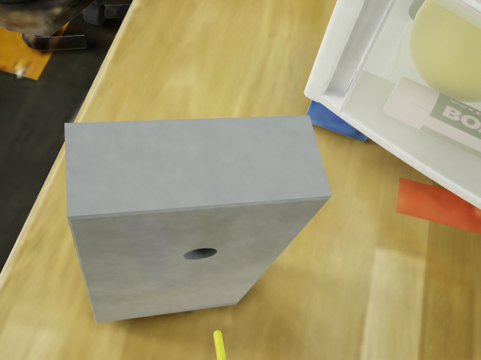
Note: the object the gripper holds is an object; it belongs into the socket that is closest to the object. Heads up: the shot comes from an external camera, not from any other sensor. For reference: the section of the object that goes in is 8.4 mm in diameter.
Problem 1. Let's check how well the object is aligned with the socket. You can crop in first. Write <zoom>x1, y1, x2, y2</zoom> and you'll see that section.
<zoom>140, 170, 330, 360</zoom>
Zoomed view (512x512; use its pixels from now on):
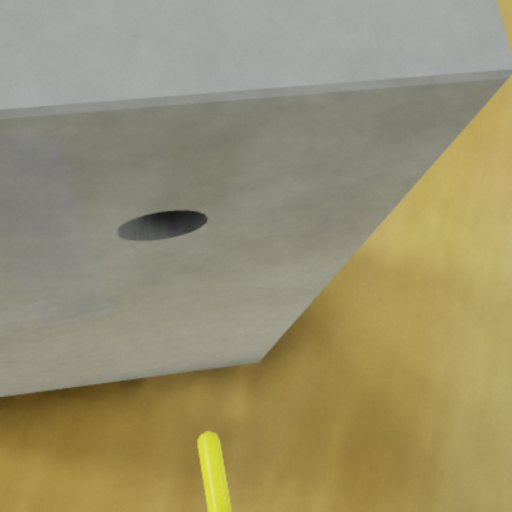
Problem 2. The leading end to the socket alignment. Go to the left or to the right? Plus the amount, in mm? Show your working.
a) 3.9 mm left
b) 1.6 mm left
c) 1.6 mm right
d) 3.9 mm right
Leading end at (206, 431), socket at (162, 226)
Gap along the axis ≈ 22.8 mm
Pushed straight in, it lands at (177, 234)
Its miss has a component of 14.0 px to the right
Scale that way ≈ 8.61 px/mm
Offset = 14.0 / 8.61 = 1.6 mm
=> b
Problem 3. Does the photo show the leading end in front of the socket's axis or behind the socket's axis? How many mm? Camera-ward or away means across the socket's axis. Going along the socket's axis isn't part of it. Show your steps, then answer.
Leading end at (206, 431), socket at (162, 226)
Gap along the axis ≈ 22.8 mm
Pushed straight in, it lands at (177, 234)
Its miss has a component of 10.3 px away from the viewer
Scale that way ≈ 2.49 px/mm
Offset = 10.3 / 2.49 = 4.1 mm
=> Behind, 4.1 mm
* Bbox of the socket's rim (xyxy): [116, 210, 207, 240]
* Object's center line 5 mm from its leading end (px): (214, 477)
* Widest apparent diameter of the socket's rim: 93 px
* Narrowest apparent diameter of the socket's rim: 27 px
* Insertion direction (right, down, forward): [-0.17, -0.89, 0.42]
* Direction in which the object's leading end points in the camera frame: [-0.19, -0.90, 0.40]
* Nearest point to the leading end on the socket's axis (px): (191, 428)
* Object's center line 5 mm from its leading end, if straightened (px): (213, 477)
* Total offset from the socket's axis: 4.5 mm
